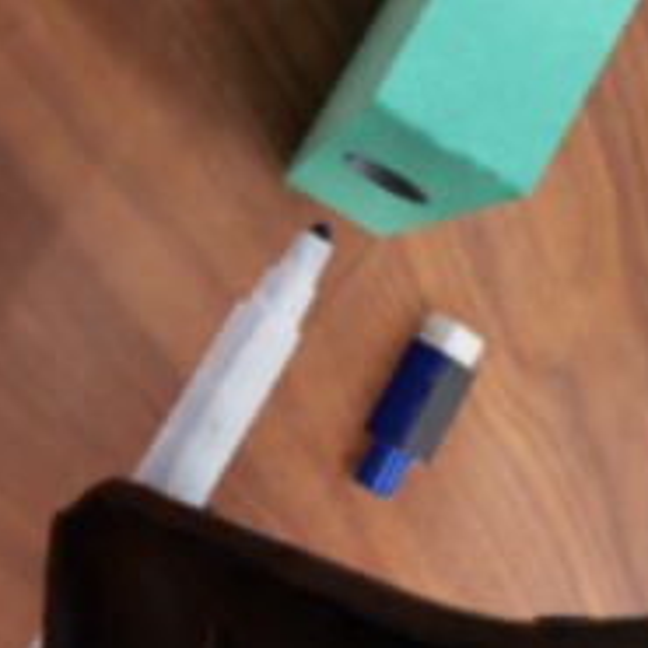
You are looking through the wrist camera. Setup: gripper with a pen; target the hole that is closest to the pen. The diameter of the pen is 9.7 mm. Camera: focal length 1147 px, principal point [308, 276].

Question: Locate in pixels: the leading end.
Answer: [325, 225]

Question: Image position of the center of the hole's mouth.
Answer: [386, 179]

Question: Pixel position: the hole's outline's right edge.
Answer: [424, 201]

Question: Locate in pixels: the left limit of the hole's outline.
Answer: [349, 158]

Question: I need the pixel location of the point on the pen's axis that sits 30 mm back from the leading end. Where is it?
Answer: [213, 413]

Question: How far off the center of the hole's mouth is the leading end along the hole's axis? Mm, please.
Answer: 11 mm

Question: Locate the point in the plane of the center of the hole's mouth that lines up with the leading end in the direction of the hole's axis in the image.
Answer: [363, 158]

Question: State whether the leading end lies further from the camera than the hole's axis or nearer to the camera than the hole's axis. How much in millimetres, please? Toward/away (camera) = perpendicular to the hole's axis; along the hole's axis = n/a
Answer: Can't tell exactly from this view: probably between 11 mm nearer and 0 mm. I'd look again from closer, or from another side.

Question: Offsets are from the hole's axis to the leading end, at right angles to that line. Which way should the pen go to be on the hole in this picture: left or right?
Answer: right

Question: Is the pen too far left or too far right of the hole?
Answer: left
